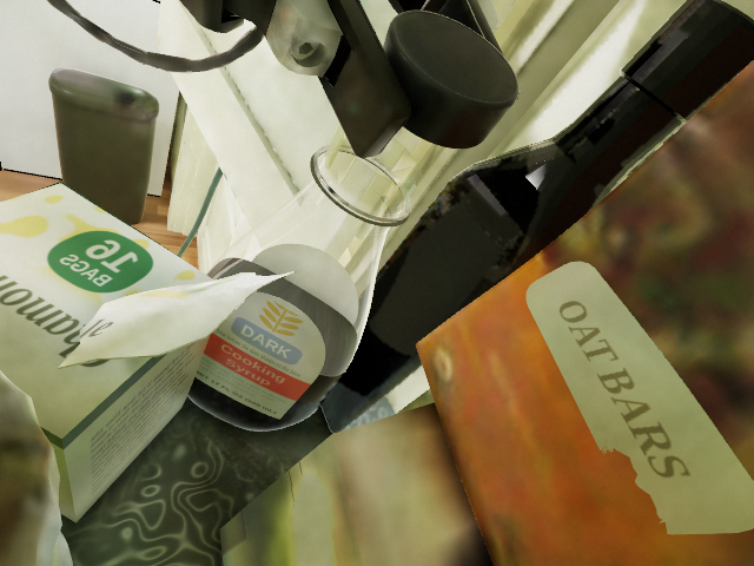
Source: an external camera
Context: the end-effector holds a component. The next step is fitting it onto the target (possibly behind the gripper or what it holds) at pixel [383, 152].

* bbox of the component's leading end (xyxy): [373, 61, 486, 150]
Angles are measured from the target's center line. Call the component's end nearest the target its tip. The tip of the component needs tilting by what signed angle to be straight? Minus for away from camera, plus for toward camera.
+13°
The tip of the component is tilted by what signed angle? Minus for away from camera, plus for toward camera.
-13°
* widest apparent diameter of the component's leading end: 128 px
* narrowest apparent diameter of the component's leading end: 67 px
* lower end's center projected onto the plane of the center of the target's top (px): x=393, y=162
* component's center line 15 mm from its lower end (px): x=458, y=55
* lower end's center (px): x=432, y=103
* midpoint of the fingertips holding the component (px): x=447, y=131
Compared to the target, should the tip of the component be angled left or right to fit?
Left.
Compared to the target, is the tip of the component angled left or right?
Right.
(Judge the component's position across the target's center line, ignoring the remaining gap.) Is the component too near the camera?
Yes
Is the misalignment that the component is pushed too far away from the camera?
No
